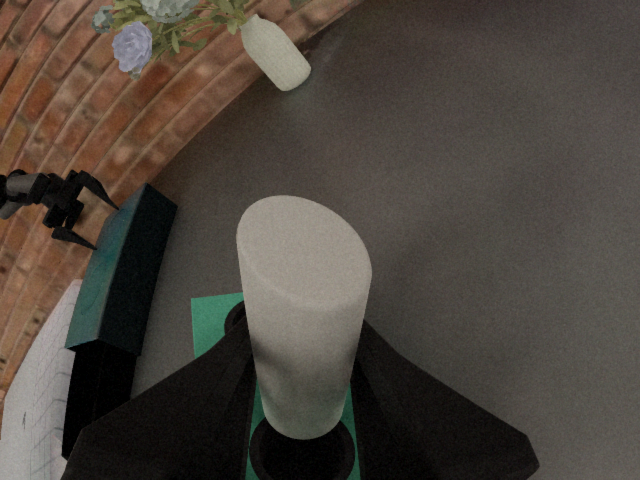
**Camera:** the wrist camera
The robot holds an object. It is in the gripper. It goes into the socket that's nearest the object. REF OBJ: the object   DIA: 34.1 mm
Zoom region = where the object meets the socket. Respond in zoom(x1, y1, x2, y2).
zoom(170, 110, 540, 480)
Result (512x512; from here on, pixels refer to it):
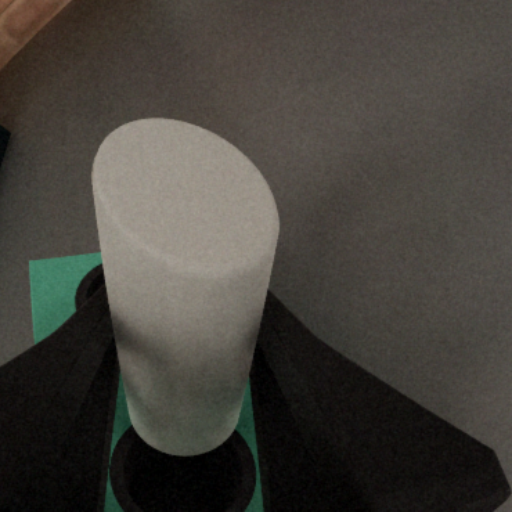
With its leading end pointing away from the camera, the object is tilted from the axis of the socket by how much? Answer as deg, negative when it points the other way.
-2
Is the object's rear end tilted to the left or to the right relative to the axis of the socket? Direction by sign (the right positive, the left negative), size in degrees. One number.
-4
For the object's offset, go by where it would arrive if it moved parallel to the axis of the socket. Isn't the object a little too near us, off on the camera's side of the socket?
No
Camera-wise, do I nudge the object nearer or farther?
nearer
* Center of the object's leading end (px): (184, 408)
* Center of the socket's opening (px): (183, 471)
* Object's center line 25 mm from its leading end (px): (185, 366)
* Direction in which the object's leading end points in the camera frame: [-0.05, 0.83, 0.56]
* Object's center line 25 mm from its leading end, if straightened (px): (190, 370)
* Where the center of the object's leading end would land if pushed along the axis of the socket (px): (183, 412)
